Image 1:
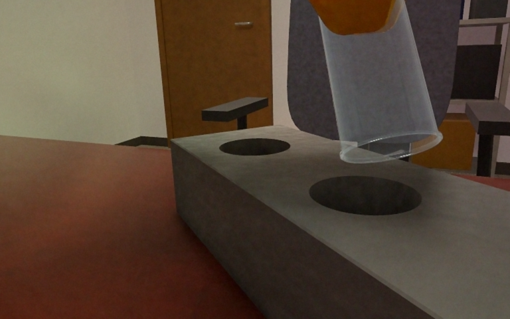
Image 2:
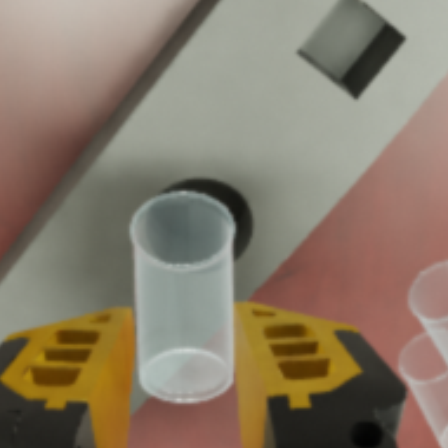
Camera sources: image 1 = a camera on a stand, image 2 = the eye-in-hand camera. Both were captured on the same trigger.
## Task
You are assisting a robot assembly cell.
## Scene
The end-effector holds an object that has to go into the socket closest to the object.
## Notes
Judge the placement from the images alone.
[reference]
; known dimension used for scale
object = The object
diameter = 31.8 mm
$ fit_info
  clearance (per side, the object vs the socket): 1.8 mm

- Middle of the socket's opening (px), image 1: [363, 192]
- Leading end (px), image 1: [389, 147]
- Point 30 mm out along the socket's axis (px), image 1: [368, 101]
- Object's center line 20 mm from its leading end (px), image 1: [376, 87]
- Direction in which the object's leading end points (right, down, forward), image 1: [0.27, 0.95, 0.18]
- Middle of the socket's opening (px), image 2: [199, 227]
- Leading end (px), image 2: [182, 230]
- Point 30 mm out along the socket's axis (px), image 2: [201, 275]
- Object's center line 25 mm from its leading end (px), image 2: [184, 290]
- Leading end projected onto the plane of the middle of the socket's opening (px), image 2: [182, 209]
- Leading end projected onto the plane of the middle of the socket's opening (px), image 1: [386, 189]

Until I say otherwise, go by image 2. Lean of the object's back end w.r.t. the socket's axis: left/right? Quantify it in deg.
Right, 1 deg

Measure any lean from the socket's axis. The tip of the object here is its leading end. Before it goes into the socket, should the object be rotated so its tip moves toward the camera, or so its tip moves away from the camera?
It should be rotated so its tip moves away from the camera.

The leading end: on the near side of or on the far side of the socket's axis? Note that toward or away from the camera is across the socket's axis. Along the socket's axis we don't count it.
Near side

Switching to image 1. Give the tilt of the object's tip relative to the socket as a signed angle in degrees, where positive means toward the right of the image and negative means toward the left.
+15°

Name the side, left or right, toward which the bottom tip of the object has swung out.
right
